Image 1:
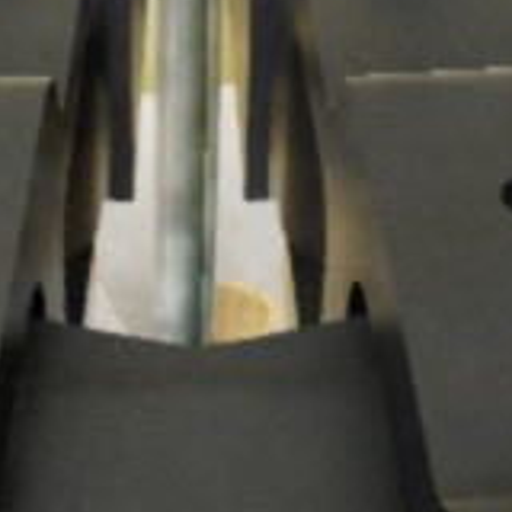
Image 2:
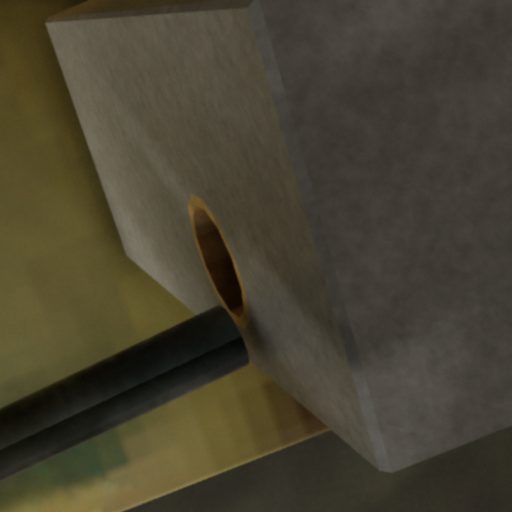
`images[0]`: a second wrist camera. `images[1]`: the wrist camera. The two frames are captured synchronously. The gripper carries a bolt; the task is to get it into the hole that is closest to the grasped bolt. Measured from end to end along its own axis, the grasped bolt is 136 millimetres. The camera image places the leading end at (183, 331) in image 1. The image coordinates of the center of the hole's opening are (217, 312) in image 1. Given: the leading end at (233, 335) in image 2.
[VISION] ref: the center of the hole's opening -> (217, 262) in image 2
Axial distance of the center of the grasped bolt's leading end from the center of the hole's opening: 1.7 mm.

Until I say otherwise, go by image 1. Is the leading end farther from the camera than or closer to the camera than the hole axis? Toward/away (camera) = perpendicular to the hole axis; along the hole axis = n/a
Closer
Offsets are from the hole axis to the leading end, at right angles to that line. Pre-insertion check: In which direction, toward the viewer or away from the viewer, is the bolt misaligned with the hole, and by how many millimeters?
Toward the viewer, 6.1 mm
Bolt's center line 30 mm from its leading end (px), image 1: (187, 57)
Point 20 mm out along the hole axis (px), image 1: (230, 138)
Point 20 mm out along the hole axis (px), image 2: (6, 348)
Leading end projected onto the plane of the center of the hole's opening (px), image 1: (182, 344)
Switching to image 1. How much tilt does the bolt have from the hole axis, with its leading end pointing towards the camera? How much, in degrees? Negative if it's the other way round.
-3
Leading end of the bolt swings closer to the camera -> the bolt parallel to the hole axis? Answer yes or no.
Yes
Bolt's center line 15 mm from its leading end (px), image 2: (74, 410)
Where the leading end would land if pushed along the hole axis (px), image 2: (251, 327)
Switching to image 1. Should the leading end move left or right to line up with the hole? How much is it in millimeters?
Right, 3.2 mm
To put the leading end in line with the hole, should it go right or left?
Right
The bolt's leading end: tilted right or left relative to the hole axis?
Right
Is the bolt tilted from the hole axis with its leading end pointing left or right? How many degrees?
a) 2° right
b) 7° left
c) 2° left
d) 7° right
a
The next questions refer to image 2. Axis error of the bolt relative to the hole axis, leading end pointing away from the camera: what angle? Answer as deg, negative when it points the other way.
0
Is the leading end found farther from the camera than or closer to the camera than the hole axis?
Closer
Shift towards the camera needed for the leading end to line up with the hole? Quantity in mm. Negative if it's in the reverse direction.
-2.4
